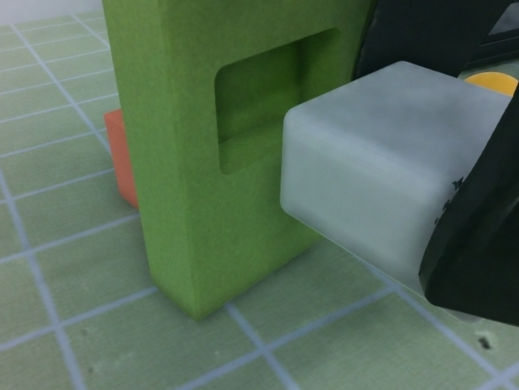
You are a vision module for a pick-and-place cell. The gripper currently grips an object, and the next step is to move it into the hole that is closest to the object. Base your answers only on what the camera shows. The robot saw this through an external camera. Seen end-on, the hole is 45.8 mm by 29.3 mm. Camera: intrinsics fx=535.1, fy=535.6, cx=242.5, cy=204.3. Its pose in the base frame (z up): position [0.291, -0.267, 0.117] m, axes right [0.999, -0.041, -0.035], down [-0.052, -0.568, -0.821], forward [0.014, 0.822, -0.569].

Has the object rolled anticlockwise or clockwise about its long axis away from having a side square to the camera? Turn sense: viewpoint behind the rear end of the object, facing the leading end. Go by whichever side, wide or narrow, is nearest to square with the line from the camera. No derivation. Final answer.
Anticlockwise
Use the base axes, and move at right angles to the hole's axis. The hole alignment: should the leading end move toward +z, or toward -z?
+z
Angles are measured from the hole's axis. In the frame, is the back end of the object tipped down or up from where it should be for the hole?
down
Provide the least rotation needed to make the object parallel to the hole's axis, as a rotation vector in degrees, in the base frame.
[-2, -2, 1]
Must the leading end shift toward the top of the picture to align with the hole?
Yes
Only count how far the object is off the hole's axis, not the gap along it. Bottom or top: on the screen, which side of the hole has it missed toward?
bottom
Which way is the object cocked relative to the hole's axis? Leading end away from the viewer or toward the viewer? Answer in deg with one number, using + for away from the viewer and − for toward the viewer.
-1
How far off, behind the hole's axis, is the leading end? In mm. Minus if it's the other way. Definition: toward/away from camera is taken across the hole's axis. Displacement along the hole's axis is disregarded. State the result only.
3.4
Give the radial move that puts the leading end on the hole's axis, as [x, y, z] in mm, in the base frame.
[-1.3, -1.1, 3.7]
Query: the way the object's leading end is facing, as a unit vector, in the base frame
[-0.64, 0.77, 0.04]
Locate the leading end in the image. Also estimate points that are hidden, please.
[337, 130]
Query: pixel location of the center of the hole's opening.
[283, 99]
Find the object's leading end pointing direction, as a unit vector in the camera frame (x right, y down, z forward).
[-0.67, -0.44, 0.60]
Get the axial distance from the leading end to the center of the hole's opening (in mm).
17.4
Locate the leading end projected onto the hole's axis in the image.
[334, 119]
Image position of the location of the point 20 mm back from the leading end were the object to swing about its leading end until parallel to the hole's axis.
[406, 158]
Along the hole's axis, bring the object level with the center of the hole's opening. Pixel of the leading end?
[287, 110]
